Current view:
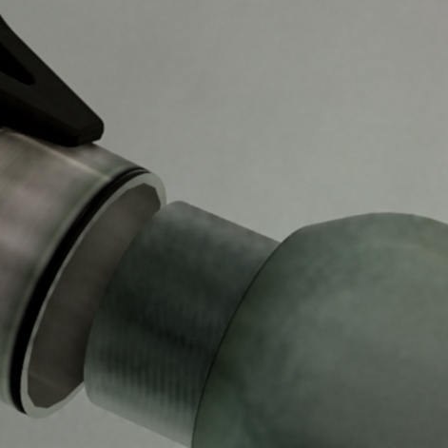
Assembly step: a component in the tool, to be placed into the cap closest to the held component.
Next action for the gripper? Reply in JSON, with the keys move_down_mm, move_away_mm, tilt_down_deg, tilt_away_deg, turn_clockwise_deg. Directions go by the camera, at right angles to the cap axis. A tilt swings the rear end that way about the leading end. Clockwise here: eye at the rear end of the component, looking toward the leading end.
{"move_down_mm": 2.7, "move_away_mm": -6.1, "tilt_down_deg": 3, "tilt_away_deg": 3, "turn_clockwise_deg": 0}
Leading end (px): (141, 304)
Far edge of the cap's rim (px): (128, 313)
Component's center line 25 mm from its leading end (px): (257, 355)
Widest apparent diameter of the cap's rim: 248 px
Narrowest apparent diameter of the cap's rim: 77 px
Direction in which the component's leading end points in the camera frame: [-0.85, -0.37, 0.37]
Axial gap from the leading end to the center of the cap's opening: 6.9 mm
